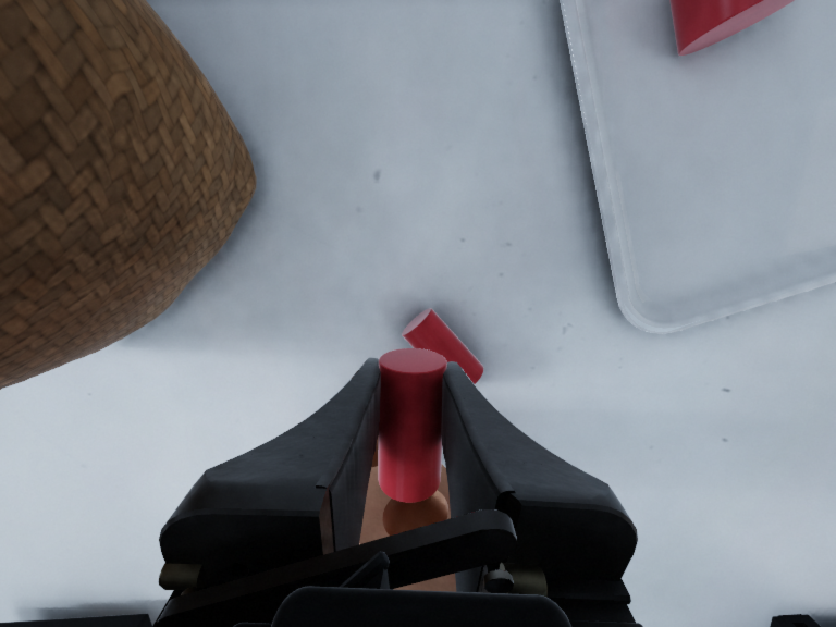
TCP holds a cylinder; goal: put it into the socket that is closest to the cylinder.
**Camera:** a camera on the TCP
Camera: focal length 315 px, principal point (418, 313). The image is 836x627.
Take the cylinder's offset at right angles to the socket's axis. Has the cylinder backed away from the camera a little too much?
Yes
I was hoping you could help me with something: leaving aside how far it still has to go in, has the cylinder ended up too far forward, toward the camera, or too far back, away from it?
back
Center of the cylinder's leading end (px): (409, 478)
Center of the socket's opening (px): (415, 511)
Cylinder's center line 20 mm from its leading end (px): (410, 432)
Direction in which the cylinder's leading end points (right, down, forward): [-0.03, 0.97, 0.23]
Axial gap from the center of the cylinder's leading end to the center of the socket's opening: 14 mm
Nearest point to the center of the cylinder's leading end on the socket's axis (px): (409, 481)
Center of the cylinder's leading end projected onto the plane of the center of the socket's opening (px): (415, 508)
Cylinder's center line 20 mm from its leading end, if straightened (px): (400, 433)
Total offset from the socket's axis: 2 mm
